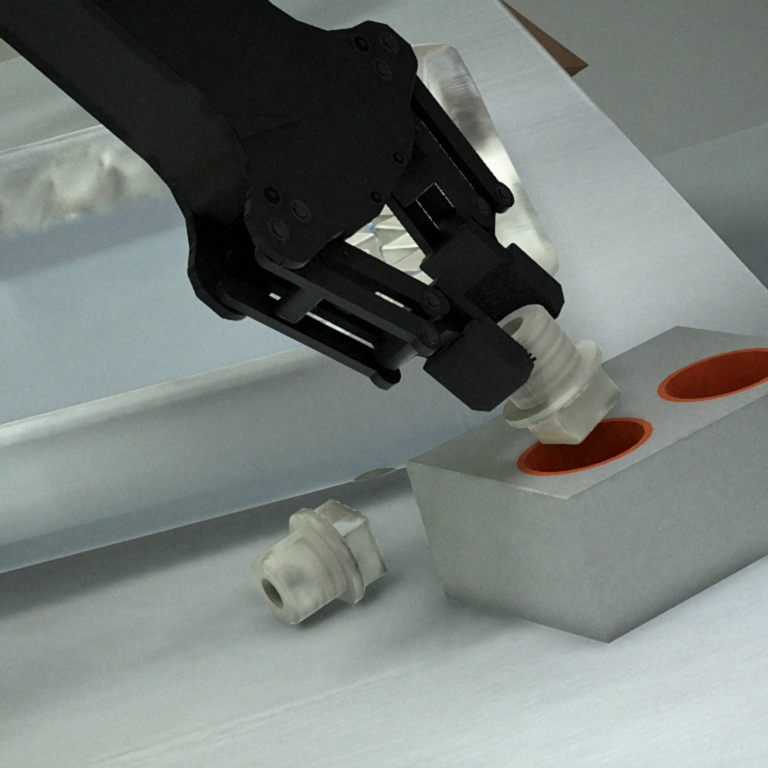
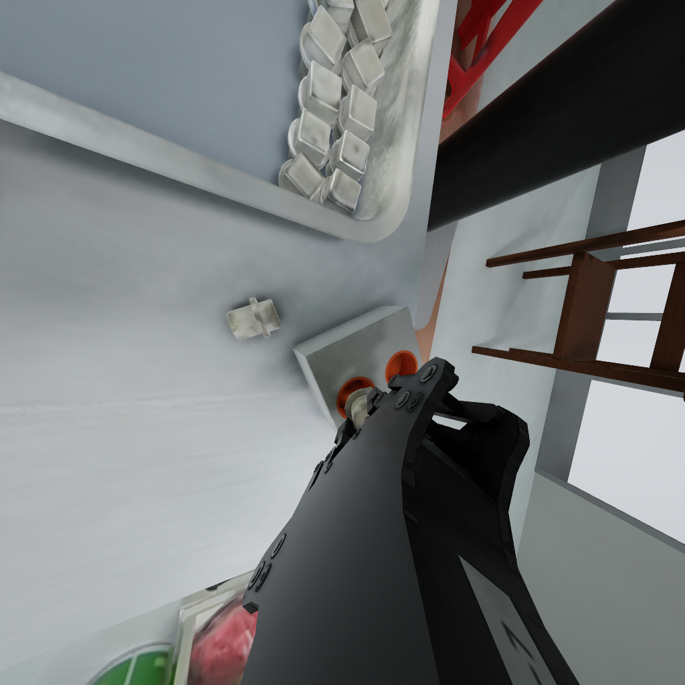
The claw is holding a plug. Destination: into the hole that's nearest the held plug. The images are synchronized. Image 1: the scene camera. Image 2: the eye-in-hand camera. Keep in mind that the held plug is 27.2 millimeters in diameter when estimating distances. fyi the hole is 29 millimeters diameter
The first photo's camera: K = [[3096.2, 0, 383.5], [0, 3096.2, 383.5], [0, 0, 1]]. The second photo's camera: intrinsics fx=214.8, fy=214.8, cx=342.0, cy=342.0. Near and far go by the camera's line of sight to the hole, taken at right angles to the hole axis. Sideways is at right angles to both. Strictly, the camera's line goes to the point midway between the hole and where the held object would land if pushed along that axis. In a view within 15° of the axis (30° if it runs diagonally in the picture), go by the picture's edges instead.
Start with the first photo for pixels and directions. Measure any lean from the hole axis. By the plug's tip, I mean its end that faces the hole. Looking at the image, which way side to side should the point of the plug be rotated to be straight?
Left

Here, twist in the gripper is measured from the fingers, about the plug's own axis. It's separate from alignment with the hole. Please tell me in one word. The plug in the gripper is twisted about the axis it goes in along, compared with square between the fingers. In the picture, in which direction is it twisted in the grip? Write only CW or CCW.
CW

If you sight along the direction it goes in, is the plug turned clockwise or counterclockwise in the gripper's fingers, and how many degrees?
Clockwise, 30 degrees

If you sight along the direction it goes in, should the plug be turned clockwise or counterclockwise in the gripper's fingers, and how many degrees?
Counterclockwise, 30 degrees

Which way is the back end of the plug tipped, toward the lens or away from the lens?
Toward the lens

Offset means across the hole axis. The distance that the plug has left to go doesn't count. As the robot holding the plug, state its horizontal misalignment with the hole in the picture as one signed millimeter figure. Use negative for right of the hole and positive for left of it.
-1.4 mm
